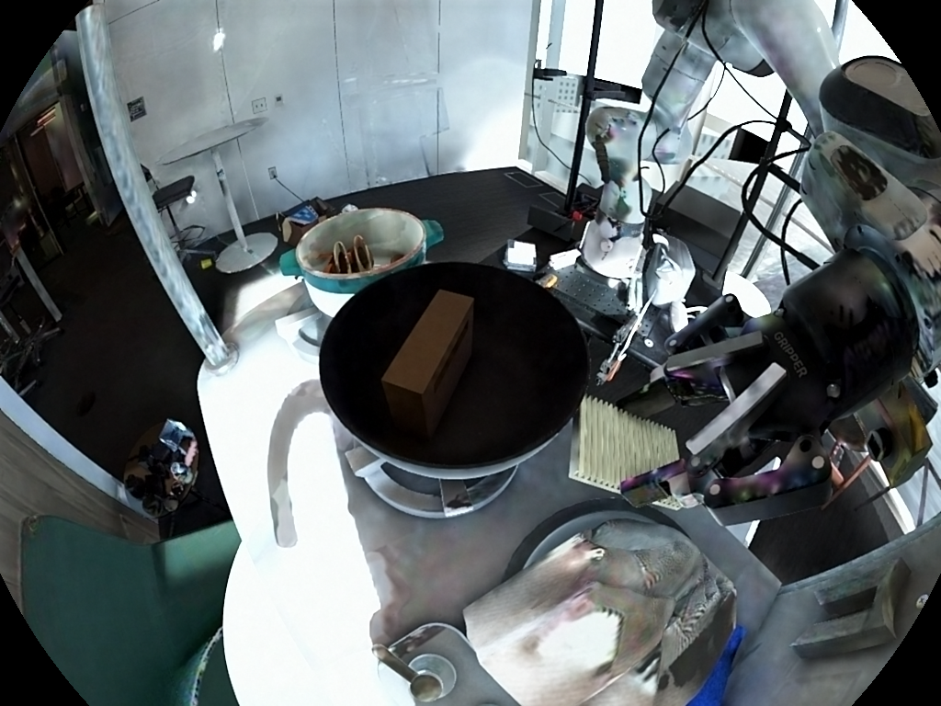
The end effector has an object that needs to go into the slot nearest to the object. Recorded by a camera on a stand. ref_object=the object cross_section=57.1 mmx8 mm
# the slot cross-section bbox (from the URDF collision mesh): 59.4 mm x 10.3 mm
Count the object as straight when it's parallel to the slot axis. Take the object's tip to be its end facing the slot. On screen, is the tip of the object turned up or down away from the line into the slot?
up

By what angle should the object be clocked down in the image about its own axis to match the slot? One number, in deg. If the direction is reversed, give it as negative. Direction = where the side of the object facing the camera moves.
10

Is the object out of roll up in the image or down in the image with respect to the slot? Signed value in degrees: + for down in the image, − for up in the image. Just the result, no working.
-10

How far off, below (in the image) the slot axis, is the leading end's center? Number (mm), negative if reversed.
22.2

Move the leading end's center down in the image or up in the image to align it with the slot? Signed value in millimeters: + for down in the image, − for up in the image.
-22.2

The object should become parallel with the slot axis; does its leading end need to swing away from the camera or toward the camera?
away

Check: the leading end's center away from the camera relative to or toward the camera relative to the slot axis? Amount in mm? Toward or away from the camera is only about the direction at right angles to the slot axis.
Hard to tell from this view: somewhere between 31.0 mm toward and 20.0 mm toward. I'd look again from closer, or from another side.

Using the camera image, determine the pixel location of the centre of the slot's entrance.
(452, 354)

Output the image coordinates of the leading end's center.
(575, 430)

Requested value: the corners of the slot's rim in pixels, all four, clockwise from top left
(468, 319), (468, 329), (434, 394), (433, 384)

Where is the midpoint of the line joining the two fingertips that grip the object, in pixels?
(618, 454)

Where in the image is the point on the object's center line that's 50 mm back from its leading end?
(644, 456)

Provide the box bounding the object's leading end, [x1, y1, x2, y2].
[568, 390, 579, 477]

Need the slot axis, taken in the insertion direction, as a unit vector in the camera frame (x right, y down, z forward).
[-0.94, -0.28, 0.20]

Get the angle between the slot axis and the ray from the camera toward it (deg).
76 deg

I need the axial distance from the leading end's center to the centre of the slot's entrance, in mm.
86.2 mm

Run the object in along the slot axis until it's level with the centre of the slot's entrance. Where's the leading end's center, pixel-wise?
(431, 386)
